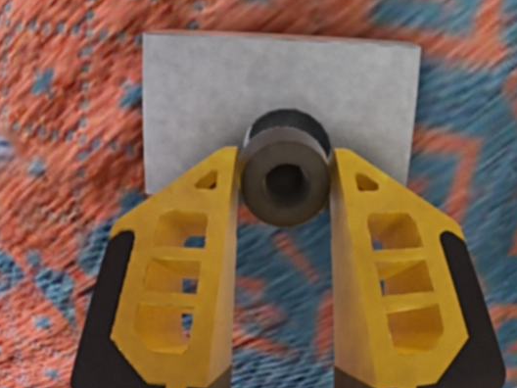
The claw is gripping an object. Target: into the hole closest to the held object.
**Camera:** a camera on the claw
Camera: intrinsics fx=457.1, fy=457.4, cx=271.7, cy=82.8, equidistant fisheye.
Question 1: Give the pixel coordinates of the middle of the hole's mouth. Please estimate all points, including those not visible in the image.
[286, 151]

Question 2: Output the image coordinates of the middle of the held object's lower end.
[282, 170]

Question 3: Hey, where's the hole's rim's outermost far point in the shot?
[274, 189]

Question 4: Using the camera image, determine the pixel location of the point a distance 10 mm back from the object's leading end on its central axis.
[285, 182]

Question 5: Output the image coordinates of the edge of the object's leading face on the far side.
[269, 211]

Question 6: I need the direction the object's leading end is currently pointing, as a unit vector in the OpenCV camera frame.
[-0.06, -0.11, 0.99]

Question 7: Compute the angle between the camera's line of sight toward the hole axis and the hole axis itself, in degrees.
19

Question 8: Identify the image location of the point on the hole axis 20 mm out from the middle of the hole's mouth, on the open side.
[279, 174]

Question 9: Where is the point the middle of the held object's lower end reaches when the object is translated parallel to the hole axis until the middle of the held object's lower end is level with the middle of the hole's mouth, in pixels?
[285, 158]

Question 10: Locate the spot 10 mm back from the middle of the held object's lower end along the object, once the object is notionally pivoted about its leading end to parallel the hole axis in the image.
[277, 183]

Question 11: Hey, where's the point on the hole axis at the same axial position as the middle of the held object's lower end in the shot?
[283, 163]

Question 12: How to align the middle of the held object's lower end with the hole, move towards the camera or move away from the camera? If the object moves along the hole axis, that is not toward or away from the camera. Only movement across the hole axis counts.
Towards

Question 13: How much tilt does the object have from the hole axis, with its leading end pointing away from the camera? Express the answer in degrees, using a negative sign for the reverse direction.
6

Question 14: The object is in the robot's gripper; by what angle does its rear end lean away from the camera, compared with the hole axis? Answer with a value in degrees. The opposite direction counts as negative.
-6

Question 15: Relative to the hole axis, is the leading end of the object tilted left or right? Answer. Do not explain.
Left

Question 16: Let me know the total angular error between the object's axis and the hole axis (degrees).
12
